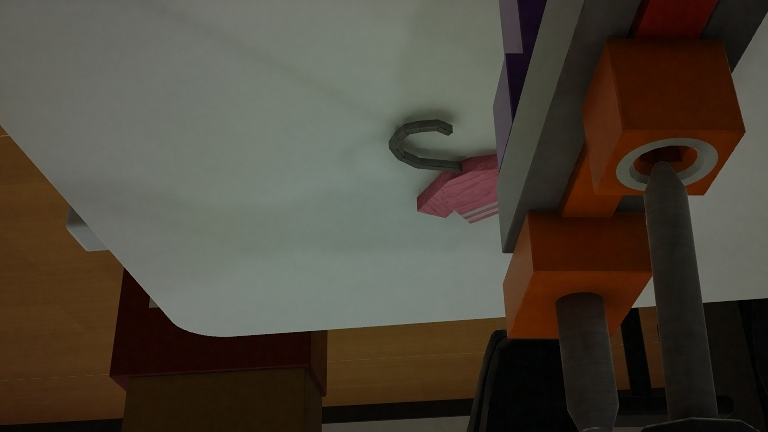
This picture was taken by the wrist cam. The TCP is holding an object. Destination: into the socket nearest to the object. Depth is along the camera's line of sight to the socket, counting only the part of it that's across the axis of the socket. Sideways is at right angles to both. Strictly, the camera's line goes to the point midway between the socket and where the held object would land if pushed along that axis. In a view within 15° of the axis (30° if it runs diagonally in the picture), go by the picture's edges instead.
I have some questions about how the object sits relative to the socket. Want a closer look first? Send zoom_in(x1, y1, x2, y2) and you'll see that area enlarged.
zoom_in(448, 40, 768, 360)
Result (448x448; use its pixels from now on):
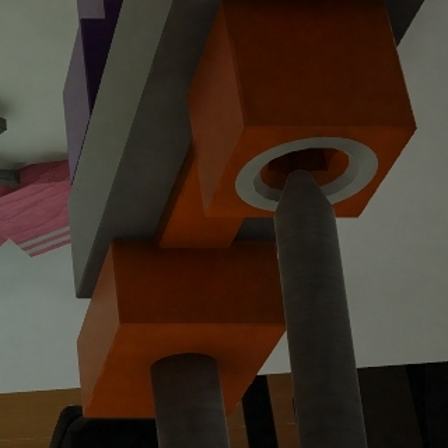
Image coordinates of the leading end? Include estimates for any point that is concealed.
(298, 173)
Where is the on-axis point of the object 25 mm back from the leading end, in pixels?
(326, 396)
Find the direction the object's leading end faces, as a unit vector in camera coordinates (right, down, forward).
[0.04, -0.87, 0.49]
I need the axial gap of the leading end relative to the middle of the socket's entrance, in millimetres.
2.7 mm
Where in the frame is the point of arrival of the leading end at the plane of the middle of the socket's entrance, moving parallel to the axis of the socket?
(294, 151)
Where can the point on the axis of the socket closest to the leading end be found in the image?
(310, 197)
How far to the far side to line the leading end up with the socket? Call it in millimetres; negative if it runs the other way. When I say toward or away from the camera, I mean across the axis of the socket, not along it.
5.4
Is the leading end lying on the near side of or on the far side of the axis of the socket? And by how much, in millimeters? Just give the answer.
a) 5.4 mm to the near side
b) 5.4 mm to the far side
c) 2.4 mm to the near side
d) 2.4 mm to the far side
a
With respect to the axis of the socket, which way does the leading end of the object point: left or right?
Right
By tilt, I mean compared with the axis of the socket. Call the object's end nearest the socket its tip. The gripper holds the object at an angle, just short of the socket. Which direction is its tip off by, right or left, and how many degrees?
Right, 3 degrees
